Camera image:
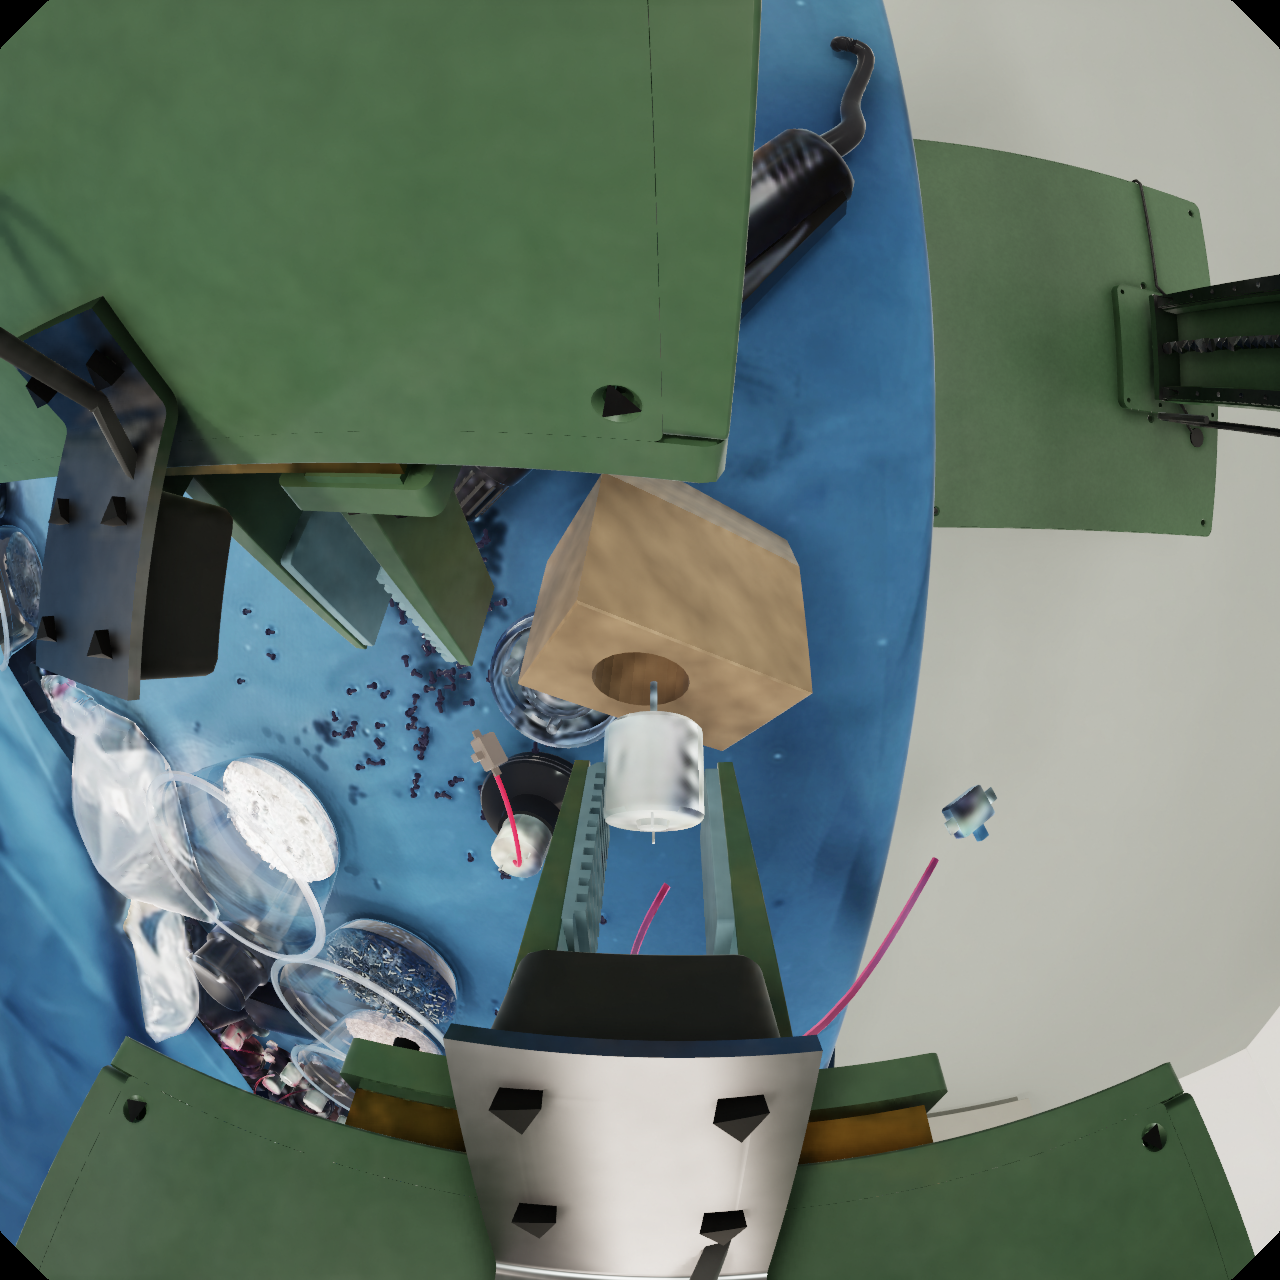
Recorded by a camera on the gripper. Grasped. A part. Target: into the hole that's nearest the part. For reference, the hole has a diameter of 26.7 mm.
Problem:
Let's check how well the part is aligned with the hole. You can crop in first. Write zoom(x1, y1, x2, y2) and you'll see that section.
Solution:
zoom(360, 500, 830, 970)
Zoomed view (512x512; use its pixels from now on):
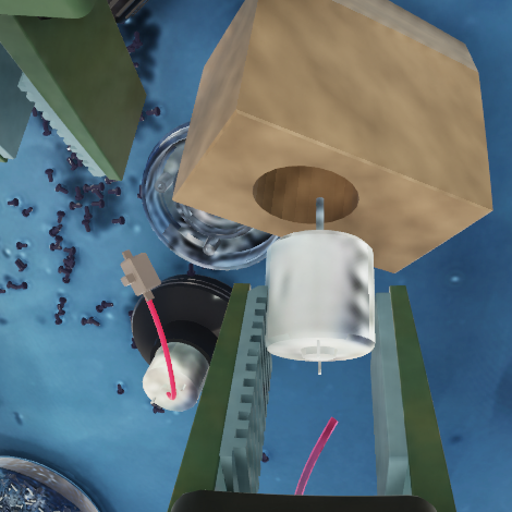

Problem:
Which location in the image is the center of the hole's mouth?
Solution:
[305, 196]

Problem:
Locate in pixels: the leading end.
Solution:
[320, 199]

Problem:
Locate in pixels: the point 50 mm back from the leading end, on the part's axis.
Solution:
[318, 415]

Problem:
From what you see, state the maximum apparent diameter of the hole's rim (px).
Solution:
107 px

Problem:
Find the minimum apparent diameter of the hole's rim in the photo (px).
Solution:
57 px

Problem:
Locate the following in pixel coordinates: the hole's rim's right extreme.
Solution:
[358, 201]

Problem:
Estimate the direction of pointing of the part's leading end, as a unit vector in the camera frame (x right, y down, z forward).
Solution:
[0.02, -0.86, 0.51]

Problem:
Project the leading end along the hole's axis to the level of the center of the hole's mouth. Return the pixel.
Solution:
[321, 179]

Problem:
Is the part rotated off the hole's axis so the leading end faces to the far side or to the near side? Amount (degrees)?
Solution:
Near side, 5.7°

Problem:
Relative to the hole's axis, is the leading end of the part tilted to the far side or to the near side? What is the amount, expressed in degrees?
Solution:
Near side, 5.7°

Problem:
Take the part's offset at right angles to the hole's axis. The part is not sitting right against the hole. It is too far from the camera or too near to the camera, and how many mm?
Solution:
Too near to the camera, by 8.2 mm.

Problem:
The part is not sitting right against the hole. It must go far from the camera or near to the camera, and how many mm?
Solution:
Far from the camera, by 8.2 mm.

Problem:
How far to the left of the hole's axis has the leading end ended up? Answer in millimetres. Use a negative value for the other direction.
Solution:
-3.6

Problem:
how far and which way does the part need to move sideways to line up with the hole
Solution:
3.6 mm left
